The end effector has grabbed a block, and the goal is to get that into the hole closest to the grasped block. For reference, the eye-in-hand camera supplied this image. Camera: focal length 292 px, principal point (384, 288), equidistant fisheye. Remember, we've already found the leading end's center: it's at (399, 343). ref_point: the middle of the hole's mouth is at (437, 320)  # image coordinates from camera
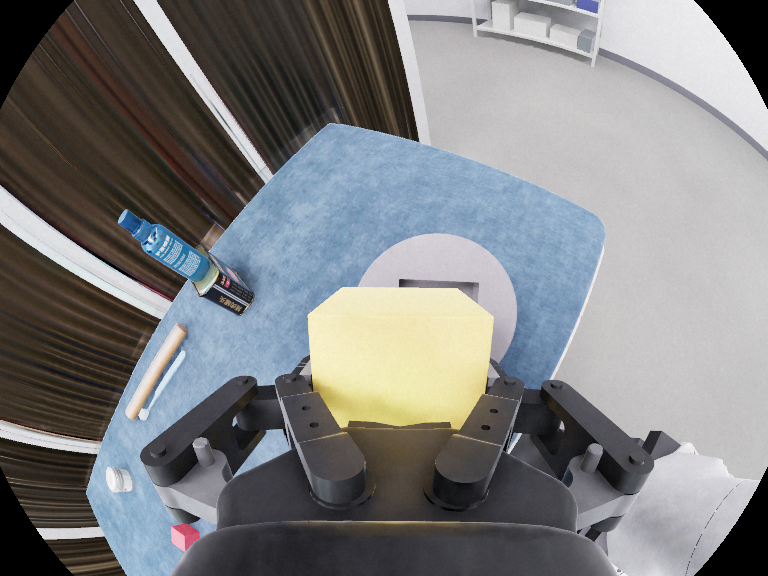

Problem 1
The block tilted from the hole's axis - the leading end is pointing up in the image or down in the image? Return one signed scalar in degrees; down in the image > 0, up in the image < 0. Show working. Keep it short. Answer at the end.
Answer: Leading end at (399, 343)
50 mm back along its center line: (399, 379)
If it were straight, that would be at (398, 378)
The difference has a component of 0.5 px down in the image
At about 1.94 px/mm, that's 0.5 / 1.94 = 0.3 mm
Its back end leans asin(0.3 / 50) = 0° that way
So: 0
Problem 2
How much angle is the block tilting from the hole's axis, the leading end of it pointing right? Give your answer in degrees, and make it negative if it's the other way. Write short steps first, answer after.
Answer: Leading end at (399, 343)
50 mm back along its center line: (399, 379)
If it were straight, that would be at (398, 378)
The difference has a component of 0.6 px right
At about 2.2 px/mm, that's 0.6 / 2.2 = 0.3 mm
Its back end leans asin(0.3 / 50) = 0° that way
So: 0
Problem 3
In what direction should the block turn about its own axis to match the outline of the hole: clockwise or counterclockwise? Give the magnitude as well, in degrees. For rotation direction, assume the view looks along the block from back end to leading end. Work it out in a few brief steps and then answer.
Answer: Across its leading end, its midline runs from (343, 341) to (454, 343)
Matched to the hole, that would run from (343, 340) to (454, 344)
So it's rolled about 2° counterclockwise
So: clockwise, 2°
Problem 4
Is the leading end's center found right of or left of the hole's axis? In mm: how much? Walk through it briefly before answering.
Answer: Leading end at (399, 343), hole at (437, 320)
Gap along the axis ≈ 75.7 mm
Pushed straight in, it lands at (399, 314)
Its miss has a component of 38.1 px left
Scale that way ≈ 1.14 px/mm
Offset = 38.1 / 1.14 = 33.4 mm
So: left, 33.4 mm
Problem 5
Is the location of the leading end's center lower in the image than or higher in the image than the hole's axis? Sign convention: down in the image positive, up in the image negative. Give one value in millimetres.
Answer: -5.2
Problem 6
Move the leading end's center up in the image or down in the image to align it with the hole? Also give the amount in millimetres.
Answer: down, 5.2 mm
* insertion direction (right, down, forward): [0.05, -0.15, 0.99]
